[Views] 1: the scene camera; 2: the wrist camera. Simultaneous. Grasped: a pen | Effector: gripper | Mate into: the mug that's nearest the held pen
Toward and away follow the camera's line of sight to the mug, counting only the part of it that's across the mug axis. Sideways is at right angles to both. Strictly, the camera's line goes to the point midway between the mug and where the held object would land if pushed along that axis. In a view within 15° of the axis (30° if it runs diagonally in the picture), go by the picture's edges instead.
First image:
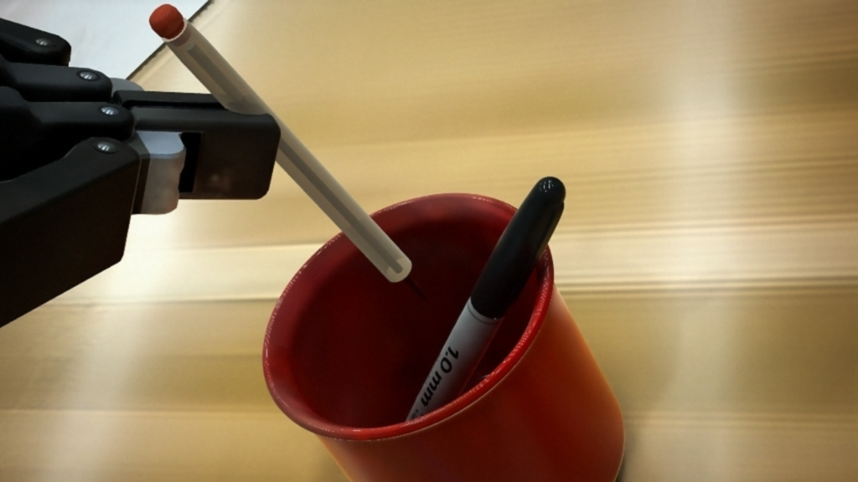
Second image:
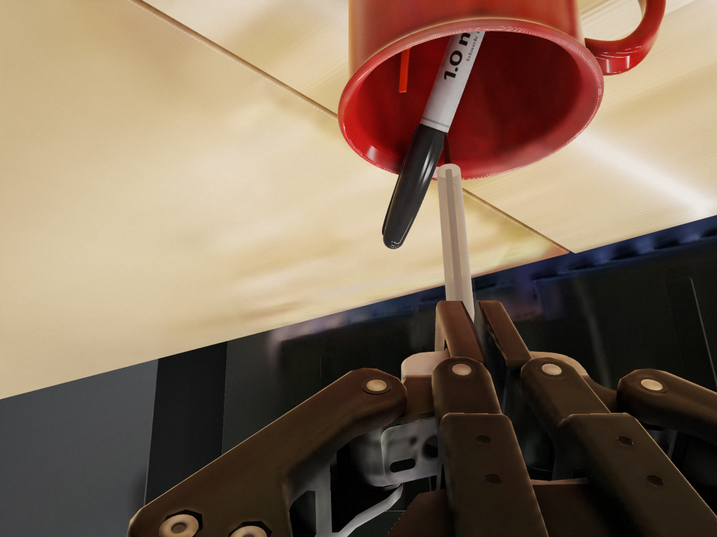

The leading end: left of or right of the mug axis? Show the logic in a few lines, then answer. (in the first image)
Leading end at (428, 301), mug at (402, 306)
Gap along the axis ≈ 1.8 mm
Pushed straight in, it lands at (430, 305)
Its miss has a component of 24.7 px right
Scale that way ≈ 3.56 px/mm
Offset = 24.7 / 3.56 = 6.9 mm
Final answer: Right
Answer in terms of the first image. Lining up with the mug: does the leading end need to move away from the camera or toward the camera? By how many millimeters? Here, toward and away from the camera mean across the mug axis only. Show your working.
The first image: leading end at (428, 301), mug at (402, 306)
The second image: leading end at (445, 134), mug at (466, 119)
Let g be the gap along the axis, d the offset away from the first image's camera, and s the offset to the right in the first image
s ≈ 6.9 mm
In the first image it looks -2.6 mm out along the axis: 0.74 g + 0.67 d - 0.01 s = -2.6
In the second image it looks -7.6 mm across the axis (right is positive): 0.96 d - 0.29 s = -7.6
Solving: g = 1.9 mm, d = -5.8 mm
Final answer: Away, 5.8 mm
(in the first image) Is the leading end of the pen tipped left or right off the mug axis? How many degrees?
Right, 8°
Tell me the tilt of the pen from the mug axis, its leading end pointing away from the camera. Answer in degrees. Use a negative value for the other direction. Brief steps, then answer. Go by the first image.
Leading end at (428, 301)
50 mm back along its center line: (332, 198)
If it were straight, that would be at (353, 179)
The difference has a component of 3.0 px toward the camera
At about 2.35 px/mm, that's 3.0 / 2.35 = 1.3 mm
Its back end leans asin(1.3 / 50) = 1° that way, so its leading end points away from the camera
Final answer: 1
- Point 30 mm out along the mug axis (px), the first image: (358, 237)
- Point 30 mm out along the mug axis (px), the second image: (472, 197)
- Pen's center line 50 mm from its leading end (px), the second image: (455, 257)
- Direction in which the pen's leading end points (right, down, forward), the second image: [0.01, -0.88, 0.48]
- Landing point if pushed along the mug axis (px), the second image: (445, 130)
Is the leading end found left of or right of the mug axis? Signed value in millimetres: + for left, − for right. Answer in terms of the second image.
7.5
